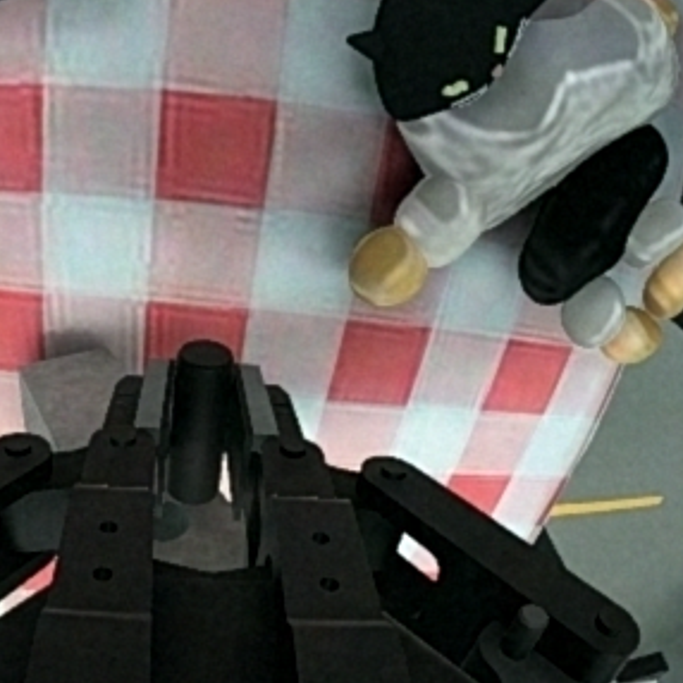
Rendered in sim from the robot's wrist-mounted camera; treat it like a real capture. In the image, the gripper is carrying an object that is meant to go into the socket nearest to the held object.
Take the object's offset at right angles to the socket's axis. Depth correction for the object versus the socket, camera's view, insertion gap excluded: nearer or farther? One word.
nearer
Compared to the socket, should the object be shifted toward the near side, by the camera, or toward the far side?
Toward the near side, 3 mm.
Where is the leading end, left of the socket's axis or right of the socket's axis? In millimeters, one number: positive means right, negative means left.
8
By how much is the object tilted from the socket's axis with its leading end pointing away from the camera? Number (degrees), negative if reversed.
-1.1
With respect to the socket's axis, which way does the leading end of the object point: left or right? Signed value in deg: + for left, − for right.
0.4
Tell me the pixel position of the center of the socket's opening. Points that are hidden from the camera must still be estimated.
(161, 520)
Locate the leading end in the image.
(192, 486)
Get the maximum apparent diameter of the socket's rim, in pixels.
56 px
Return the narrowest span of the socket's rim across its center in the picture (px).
41 px
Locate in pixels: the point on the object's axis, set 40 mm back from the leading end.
(205, 361)
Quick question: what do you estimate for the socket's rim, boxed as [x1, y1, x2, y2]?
[133, 500, 189, 541]
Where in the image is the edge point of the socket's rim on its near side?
(159, 541)
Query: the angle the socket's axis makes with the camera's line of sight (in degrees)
42.2°
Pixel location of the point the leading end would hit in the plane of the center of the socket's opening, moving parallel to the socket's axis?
(189, 513)
